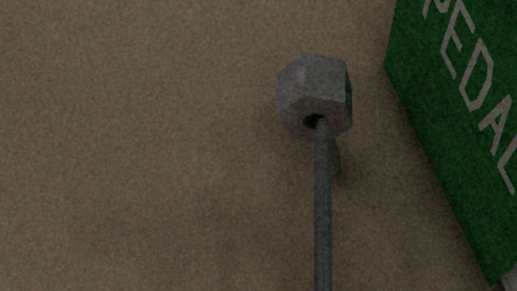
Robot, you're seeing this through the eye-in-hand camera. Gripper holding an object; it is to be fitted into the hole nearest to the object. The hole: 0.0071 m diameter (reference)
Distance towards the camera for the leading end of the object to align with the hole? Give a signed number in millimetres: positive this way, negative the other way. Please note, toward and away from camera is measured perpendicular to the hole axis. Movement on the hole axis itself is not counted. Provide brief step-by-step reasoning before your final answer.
Leading end at (322, 119), hole at (315, 121)
Gap along the axis ≈ 3.0 mm
Pushed straight in, it lands at (322, 111)
Its miss has a component of 10.1 px towards the camera
Scale that way ≈ 1.92 px/mm
Offset = 10.1 / 1.92 = 5.3 mm
Final answer: -5.3

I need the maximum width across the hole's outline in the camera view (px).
21 px

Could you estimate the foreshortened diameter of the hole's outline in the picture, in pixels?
13 px

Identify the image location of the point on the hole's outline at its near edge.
(315, 114)

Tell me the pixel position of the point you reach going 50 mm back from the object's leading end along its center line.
(323, 262)

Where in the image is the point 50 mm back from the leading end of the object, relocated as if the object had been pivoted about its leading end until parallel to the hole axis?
(323, 263)

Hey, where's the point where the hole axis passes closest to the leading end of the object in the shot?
(315, 129)
